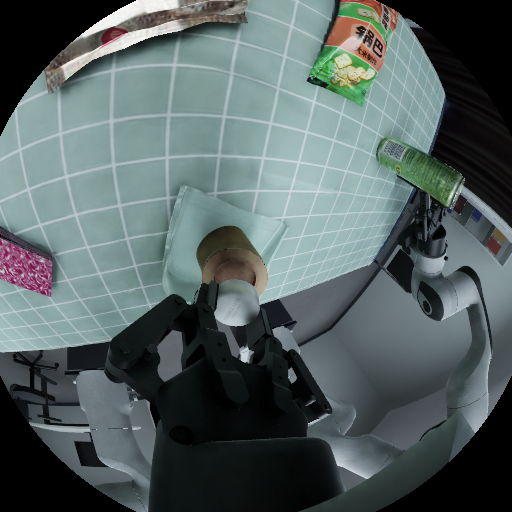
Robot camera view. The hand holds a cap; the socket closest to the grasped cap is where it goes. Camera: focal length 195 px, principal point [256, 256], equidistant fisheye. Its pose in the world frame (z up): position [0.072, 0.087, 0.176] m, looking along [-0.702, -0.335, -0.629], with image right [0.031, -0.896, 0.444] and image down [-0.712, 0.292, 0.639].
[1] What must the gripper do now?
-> Tilt the cap's tail end 5° right and 6° towards the camera, pivoting on its leading end. Shift the cap 3.0 mm towards the camera. Then slide it straight in.
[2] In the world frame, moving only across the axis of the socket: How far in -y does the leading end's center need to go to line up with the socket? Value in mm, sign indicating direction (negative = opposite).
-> 0.6
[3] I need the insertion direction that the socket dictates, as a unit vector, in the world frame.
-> [-0.39, -0.31, -0.86]
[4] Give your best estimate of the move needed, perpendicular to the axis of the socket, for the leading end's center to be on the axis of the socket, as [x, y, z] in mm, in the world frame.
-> [2.8, -0.6, -1.1]
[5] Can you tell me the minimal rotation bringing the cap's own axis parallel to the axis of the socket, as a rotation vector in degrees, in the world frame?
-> [4, 5, -4]
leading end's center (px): [235, 298]
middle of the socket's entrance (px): [234, 279]
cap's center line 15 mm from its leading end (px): [234, 309]
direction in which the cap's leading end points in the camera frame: [-0.03, -0.46, 0.89]
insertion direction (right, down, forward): [-0.12, -0.36, 0.92]
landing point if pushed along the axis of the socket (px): [234, 282]
